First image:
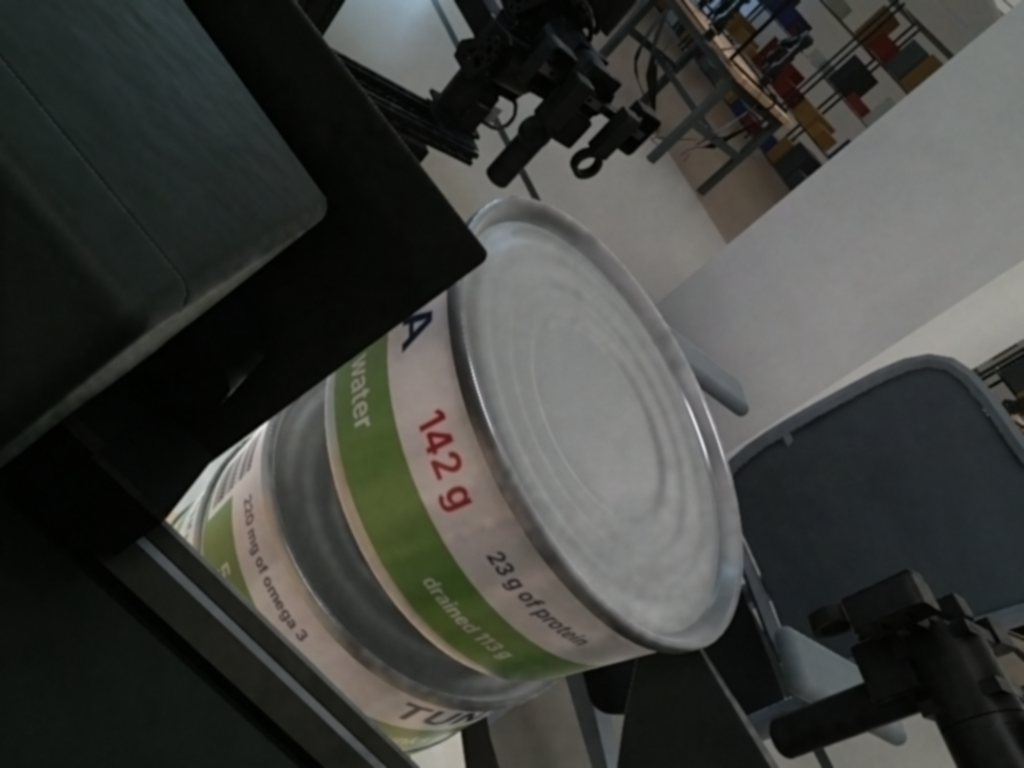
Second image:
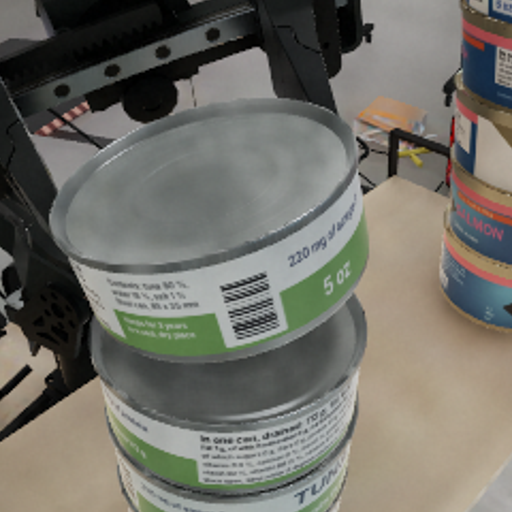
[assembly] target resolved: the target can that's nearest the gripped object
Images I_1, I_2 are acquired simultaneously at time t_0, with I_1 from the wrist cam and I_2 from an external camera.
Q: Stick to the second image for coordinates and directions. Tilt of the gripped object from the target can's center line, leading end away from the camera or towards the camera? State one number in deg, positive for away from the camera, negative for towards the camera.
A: -1
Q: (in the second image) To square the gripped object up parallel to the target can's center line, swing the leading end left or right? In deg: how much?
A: 11° left
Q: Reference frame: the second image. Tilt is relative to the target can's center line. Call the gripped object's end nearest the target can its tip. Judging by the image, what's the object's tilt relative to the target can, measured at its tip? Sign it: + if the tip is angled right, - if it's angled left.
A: 11°
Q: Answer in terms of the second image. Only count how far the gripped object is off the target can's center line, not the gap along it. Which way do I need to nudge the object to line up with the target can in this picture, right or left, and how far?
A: Left, 1.9 mm
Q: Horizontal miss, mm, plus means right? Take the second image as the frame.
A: 1.9 mm
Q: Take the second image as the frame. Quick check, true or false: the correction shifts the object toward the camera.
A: True
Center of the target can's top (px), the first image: (449, 506)
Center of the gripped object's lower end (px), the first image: (481, 471)
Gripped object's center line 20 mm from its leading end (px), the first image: (558, 435)
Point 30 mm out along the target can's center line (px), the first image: (540, 433)
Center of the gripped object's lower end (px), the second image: (230, 269)
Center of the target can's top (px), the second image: (227, 320)
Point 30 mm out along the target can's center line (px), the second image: (221, 237)
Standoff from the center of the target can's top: 15.8 mm
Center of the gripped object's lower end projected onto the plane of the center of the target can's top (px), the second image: (232, 311)
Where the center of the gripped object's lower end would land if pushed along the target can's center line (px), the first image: (435, 508)
